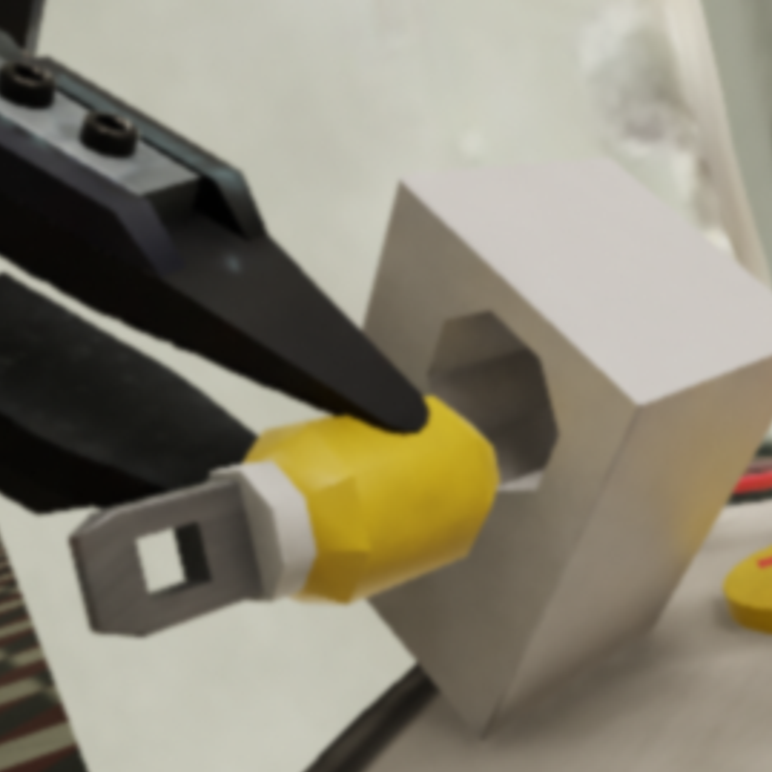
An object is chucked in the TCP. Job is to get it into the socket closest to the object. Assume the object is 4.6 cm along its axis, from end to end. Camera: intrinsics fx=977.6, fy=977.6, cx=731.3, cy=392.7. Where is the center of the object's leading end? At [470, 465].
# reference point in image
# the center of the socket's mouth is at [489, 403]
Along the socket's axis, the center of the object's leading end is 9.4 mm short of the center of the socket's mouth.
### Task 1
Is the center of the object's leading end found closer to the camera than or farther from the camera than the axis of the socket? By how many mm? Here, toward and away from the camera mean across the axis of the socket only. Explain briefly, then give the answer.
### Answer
Leading end at [470, 465], socket at [489, 403]
Gap along the axis ≈ 9.4 mm
Pushed straight in, it lands at [525, 444]
Its miss has a component of 19.3 px closer to the camera
Scale that way ≈ 4.52 px/mm
Offset = 19.3 / 4.52 = 4.3 mm
Final answer: 4.3 mm closer
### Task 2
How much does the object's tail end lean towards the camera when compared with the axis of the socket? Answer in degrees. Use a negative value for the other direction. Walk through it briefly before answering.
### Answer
Leading end at [470, 465]
30 mm back along its center line: [253, 532]
If it were straight, that would be at [244, 550]
The difference has a component of 12.9 px closer to the camera
At about 4.19 px/mm, that's 12.9 / 4.19 = 3.1 mm
Its tail end leans asin(3.1 / 30) = 6° that way, so its leading end points farther from the camera
Final answer: 6
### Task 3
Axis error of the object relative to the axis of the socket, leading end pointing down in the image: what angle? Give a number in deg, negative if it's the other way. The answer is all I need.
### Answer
3
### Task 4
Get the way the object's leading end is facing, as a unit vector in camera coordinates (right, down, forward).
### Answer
[0.53, -0.17, 0.83]
